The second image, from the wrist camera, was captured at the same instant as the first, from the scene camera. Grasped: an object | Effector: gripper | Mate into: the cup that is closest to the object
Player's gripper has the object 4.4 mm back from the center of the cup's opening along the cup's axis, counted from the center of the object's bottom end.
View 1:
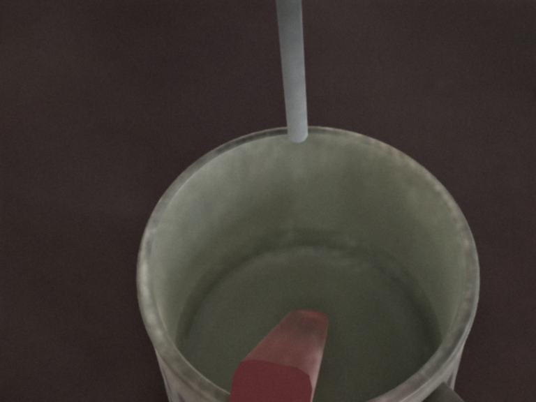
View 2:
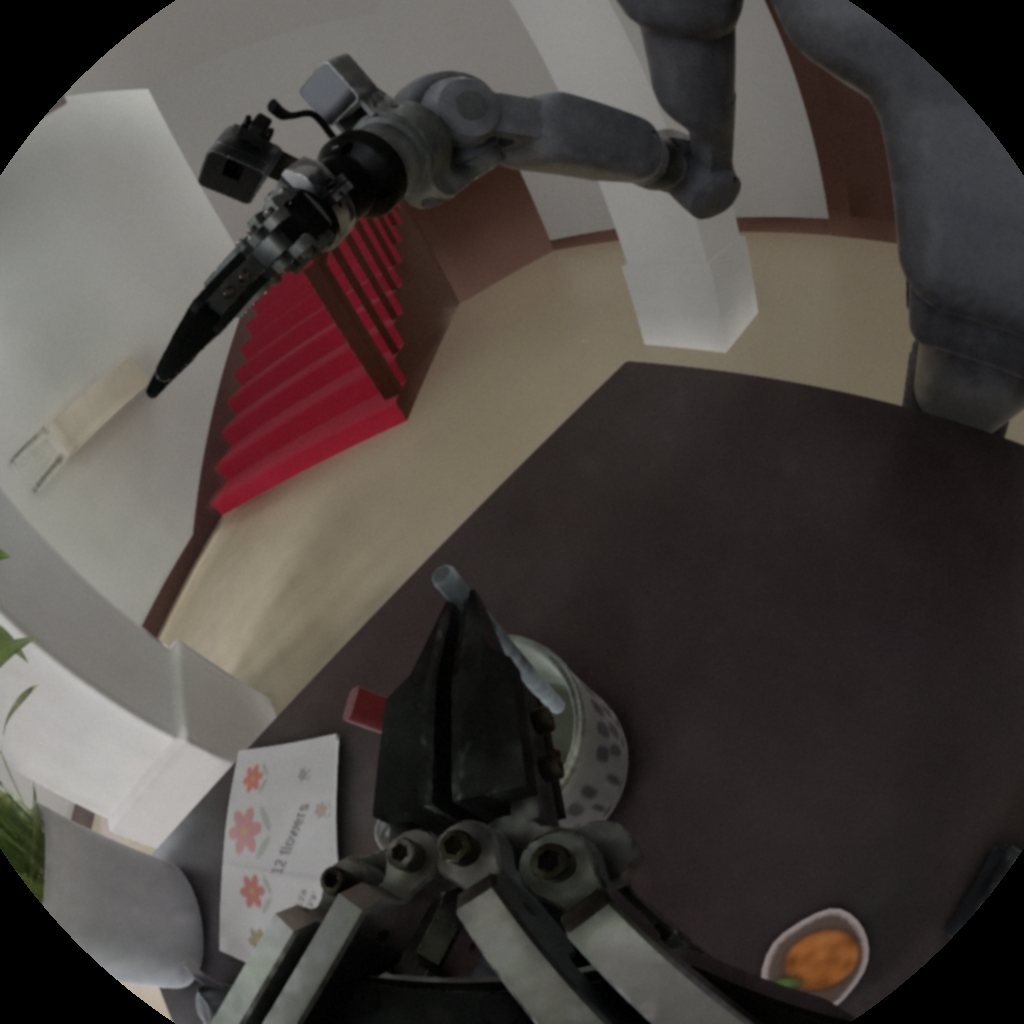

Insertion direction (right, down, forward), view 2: [0.38, 0.68, 0.63]
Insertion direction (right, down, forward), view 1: [0.06, 0.57, 0.82]
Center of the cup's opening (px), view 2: (474, 728)
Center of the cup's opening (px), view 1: (305, 251)
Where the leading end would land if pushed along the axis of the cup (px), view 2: (561, 710)
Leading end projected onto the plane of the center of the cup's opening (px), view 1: (298, 145)
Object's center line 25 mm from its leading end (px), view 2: (536, 683)
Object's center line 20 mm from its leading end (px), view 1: (294, 91)
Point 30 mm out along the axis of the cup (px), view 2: (439, 705)
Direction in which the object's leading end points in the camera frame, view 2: [0.39, 0.69, 0.61]
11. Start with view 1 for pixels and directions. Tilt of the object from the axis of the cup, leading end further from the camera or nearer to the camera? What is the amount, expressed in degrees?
0.6° further
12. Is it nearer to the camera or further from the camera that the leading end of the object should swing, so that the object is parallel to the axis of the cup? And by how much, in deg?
0.6° nearer
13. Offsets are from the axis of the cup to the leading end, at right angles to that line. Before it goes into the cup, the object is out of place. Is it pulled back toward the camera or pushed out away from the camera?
Pushed out
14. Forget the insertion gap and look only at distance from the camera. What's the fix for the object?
Move it toward the camera.
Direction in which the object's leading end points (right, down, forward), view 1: [0.09, 0.56, 0.82]
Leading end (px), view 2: (558, 707)
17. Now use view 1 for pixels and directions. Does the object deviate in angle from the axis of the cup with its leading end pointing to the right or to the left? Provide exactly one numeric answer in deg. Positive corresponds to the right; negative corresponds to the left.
1.6
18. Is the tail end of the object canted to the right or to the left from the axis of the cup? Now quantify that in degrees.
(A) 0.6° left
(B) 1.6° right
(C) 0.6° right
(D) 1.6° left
D
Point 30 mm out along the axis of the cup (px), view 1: (304, 190)
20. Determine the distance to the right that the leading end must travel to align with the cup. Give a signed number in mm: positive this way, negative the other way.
1.4
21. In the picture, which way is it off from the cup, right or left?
left
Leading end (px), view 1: (297, 136)
